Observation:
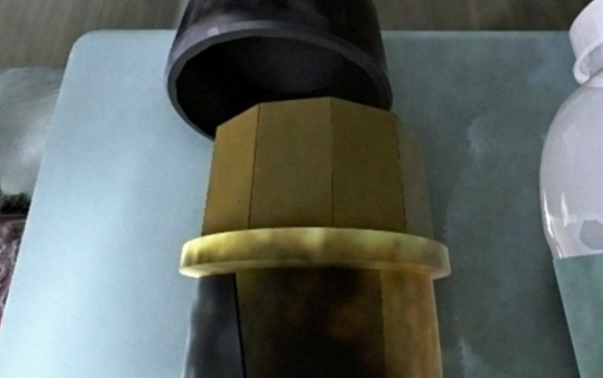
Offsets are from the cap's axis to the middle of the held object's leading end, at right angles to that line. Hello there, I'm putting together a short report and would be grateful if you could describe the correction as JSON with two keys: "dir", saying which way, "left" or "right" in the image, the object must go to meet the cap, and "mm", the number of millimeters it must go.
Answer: {"dir": "left", "mm": 8.4}
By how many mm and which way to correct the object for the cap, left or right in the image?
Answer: 8.4 mm left
